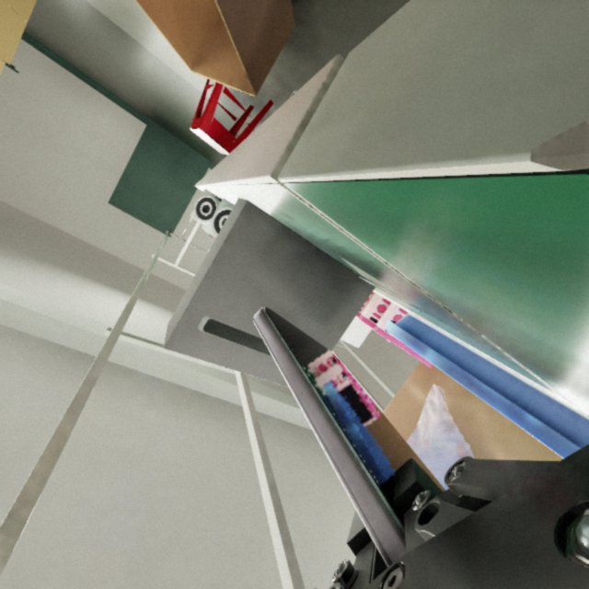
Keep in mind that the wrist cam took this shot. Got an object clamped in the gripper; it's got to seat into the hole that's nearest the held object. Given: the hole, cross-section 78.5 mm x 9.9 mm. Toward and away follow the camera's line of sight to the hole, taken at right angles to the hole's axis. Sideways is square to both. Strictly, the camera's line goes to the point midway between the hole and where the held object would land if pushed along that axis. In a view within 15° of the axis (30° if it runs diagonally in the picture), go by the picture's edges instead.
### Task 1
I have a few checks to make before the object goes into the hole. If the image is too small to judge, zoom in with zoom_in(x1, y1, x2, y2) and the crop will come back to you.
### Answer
zoom_in(110, 190, 450, 530)
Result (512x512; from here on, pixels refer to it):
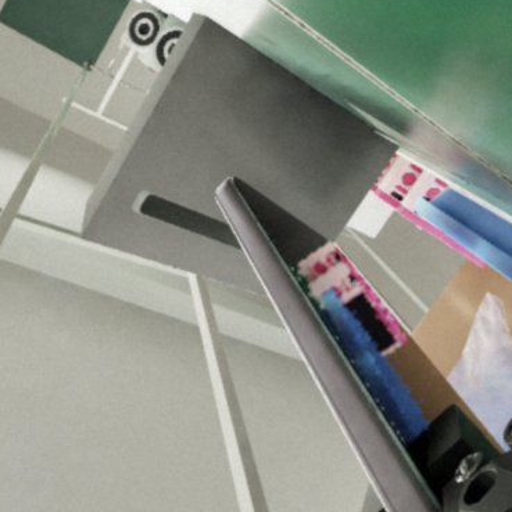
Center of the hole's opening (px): (221, 232)
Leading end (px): (281, 219)
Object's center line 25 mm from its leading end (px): (313, 263)
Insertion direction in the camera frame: [-0.34, -0.36, 0.87]
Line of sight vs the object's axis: 49°
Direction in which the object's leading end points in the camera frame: [-0.43, -0.50, 0.75]
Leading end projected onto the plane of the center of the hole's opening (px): (258, 186)
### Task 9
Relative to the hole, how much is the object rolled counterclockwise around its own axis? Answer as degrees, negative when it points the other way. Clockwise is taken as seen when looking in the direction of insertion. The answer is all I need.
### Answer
-11
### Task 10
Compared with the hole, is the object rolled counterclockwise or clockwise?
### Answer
Clockwise
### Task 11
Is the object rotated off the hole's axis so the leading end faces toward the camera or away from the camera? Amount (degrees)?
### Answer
12° toward
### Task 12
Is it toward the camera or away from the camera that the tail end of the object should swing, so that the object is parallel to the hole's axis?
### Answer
Toward
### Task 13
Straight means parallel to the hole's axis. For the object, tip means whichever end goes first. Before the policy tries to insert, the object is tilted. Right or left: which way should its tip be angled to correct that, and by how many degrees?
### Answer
Right, 2 degrees
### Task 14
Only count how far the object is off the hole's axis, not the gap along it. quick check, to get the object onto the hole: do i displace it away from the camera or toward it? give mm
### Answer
away from the camera, 12.4 mm
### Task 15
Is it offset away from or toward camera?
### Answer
Toward
